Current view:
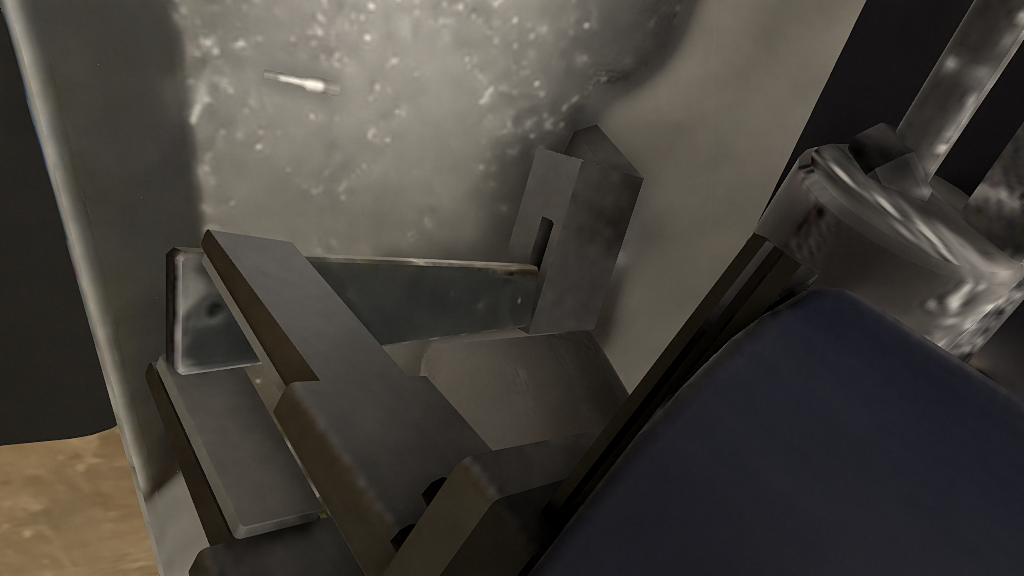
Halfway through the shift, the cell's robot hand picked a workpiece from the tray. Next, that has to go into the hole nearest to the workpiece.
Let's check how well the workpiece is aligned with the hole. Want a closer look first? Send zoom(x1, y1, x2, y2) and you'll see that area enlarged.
zoom(340, 140, 610, 410)
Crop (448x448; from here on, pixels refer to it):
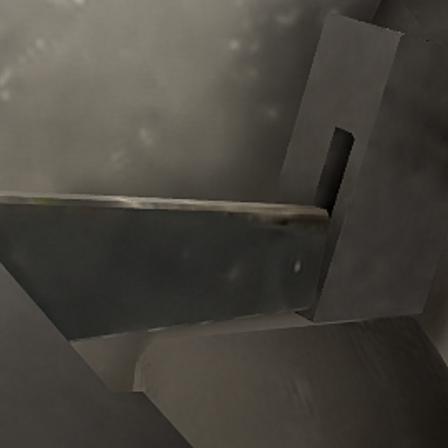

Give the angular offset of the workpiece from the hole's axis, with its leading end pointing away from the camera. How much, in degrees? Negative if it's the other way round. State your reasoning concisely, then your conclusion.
Leading end at x=316, y=256
50 mm back along its center line: x=162, y=266
If it were straight, that would be at x=155, y=258
The difference has a component of 6.5 px toward the camera
At about 3.7 px/mm, that's 6.5 / 3.7 = 1.8 mm
Its rear end leans asin(1.8 / 50) = 2° that way, so its leading end points away from the camera
Answer: 2

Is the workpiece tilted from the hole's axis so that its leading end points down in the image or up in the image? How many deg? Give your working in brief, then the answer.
Leading end at x=316, y=256
50 mm back along its center line: x=162, y=266
If it were straight, that would be at x=155, y=258
The difference has a component of 7.2 px down in the image
At about 5.29 px/mm, that's 7.2 / 5.29 = 1.4 mm
Its rear end leans asin(1.4 / 50) = 2° that way, so its leading end points up in the image
Answer: up, 2°

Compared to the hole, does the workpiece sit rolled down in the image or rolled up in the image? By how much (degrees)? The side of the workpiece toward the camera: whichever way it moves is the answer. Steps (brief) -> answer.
Across its leading end, its midline runs from x=308, y=304 to x=325, y=208
Matched to the hole, that would run from x=303, y=302 to x=330, y=210
So it's rolled about 7° up in the image
Answer: up, 7°

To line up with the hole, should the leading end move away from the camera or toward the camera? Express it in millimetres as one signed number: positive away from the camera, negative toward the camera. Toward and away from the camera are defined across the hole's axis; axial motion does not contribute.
-1.5

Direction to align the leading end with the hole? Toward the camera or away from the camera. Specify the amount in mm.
toward, 1.5 mm
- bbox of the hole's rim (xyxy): [305, 127, 353, 237]
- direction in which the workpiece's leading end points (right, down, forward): [0.61, -0.03, 0.80]
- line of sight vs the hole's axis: 37°
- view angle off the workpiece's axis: 36°
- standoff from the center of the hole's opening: 2.0 mm
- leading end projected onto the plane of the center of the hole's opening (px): x=322, y=256
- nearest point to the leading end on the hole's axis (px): x=324, y=182
